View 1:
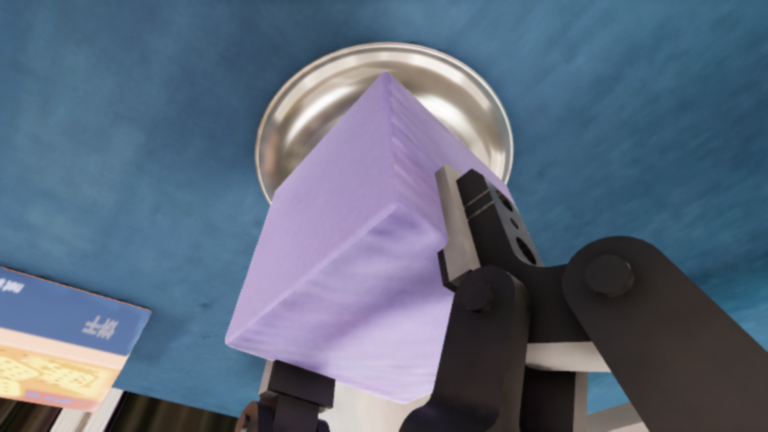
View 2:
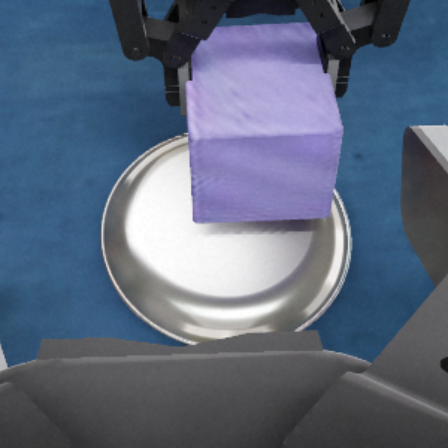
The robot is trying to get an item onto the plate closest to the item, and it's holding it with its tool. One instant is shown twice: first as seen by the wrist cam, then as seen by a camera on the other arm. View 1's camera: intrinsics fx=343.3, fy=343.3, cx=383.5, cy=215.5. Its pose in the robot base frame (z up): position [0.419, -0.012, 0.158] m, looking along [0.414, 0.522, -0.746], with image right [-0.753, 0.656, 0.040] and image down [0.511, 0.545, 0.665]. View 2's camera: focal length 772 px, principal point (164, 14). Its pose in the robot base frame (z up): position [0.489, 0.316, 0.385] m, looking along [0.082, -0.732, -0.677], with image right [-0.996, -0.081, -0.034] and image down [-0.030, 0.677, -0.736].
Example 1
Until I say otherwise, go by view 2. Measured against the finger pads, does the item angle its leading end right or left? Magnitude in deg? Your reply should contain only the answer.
0°
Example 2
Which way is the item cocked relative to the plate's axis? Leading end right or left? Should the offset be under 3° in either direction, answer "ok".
ok
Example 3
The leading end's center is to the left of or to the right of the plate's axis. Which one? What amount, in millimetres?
right, 14 mm
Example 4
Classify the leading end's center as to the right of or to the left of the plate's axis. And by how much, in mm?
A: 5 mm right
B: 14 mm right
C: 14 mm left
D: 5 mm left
B
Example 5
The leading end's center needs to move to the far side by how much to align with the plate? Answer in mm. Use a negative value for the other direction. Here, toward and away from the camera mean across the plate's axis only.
-17
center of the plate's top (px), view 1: (386, 192)
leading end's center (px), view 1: (390, 187)
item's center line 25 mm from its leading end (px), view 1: (393, 227)
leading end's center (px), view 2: (254, 164)
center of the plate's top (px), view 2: (225, 214)
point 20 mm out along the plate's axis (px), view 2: (225, 193)
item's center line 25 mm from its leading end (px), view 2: (255, 135)
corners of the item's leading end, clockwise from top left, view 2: (187, 116), (308, 110), (330, 219), (193, 225)
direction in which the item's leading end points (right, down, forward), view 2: [0.05, 0.74, 0.67]
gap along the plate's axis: 25 mm
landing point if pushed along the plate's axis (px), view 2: (252, 190)
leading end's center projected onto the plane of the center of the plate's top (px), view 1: (388, 156)
